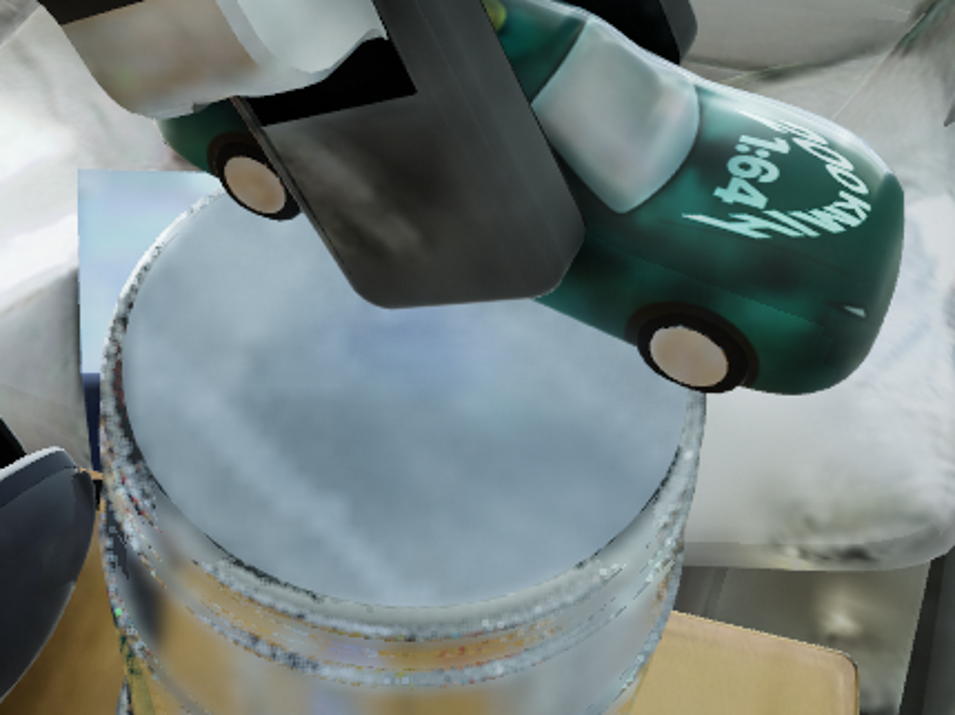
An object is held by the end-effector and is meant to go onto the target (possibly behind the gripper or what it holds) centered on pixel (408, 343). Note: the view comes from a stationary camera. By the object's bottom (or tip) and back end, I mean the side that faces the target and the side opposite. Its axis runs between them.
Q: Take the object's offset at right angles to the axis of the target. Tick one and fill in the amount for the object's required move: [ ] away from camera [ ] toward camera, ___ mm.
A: Toward camera, 4.0 mm
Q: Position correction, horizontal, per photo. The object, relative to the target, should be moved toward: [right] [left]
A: Left
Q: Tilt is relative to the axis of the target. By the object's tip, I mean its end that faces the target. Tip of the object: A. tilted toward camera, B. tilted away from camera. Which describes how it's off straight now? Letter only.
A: A
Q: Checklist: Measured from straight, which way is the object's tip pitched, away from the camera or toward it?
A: The tip is pitched 2° toward the camera.
